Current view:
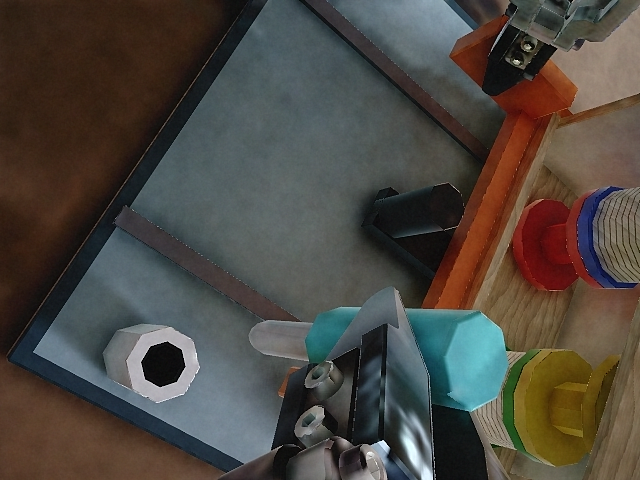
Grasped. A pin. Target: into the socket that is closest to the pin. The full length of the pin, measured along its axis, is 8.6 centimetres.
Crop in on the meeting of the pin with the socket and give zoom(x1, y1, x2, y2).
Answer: zoom(70, 170, 350, 450)
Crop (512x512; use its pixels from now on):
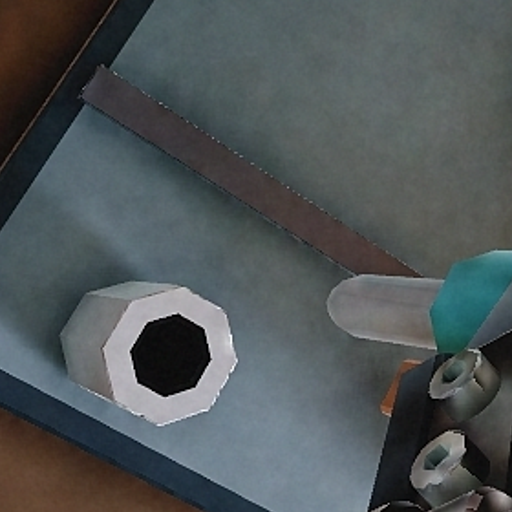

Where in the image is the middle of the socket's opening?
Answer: (171, 355)

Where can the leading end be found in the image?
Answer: (340, 303)

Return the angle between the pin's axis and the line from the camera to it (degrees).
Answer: 28 degrees

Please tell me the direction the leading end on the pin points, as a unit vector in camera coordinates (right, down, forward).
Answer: [-0.55, 0.07, 0.83]

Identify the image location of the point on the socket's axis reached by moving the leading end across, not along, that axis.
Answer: (217, 368)

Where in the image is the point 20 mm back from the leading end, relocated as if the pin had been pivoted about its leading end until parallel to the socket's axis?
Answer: (395, 308)

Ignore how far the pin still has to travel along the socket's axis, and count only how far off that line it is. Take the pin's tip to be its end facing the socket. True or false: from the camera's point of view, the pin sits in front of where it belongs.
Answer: False

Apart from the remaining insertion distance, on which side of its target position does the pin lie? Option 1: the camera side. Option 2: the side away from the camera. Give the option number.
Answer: 2

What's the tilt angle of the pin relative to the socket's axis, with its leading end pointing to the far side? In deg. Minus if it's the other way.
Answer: -4
